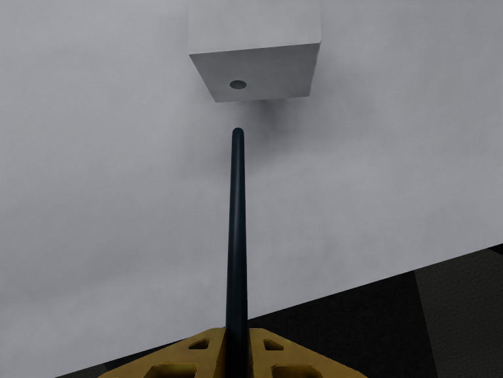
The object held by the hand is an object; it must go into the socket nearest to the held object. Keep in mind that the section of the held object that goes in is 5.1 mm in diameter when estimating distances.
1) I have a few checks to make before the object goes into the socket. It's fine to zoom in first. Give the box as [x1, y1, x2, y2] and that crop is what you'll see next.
[150, 50, 330, 230]
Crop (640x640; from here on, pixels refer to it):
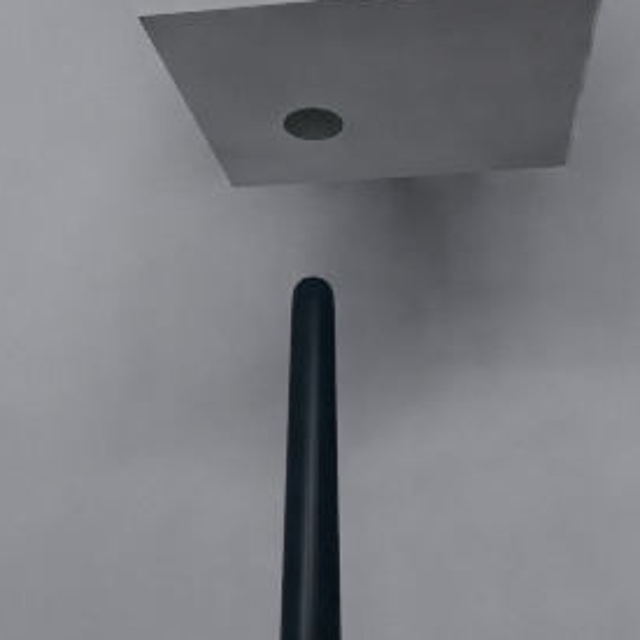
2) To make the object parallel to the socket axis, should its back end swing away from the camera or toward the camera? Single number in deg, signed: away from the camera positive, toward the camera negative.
2.4
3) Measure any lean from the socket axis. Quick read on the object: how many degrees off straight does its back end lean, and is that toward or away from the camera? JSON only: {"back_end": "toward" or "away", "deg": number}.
{"back_end": "toward", "deg": 2.4}
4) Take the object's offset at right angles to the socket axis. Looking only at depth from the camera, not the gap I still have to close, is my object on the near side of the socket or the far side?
It's on the far side.
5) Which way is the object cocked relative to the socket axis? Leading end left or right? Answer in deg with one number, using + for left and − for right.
-0.3
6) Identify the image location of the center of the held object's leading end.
(313, 278)
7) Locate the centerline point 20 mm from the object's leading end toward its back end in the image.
(312, 466)
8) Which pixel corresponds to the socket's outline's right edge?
(343, 125)
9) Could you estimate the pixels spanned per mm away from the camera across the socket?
5.1
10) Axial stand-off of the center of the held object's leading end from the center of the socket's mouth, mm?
16 mm
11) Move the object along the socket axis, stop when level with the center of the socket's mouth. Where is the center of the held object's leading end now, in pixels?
(313, 136)
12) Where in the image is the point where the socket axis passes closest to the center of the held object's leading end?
(313, 270)
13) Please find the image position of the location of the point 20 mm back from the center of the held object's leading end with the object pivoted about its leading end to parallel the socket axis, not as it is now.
(313, 467)
